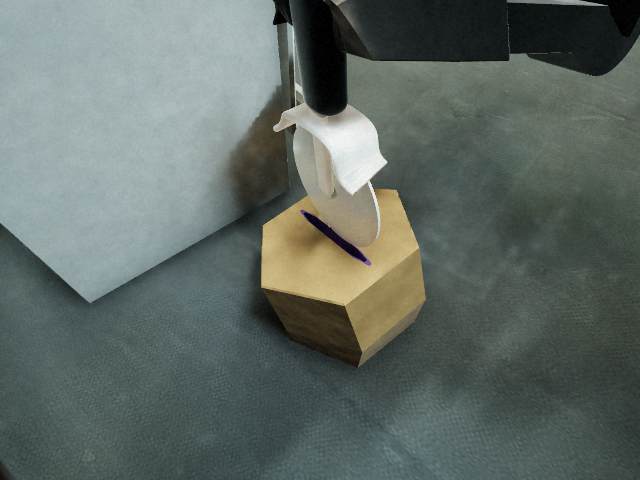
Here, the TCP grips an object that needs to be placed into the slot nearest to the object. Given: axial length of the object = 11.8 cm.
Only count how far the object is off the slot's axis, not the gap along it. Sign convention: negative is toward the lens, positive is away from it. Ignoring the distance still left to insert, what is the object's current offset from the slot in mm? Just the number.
-1

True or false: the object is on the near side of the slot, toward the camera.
True

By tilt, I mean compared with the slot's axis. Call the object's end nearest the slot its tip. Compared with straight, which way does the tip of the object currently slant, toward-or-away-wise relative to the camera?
Away from the camera

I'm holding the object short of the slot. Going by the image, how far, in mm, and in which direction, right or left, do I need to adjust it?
2 mm, left

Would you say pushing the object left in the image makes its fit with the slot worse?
No

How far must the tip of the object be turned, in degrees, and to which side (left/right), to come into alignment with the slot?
9 degrees, right

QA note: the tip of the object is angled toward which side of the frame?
Left

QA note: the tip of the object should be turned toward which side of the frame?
Right
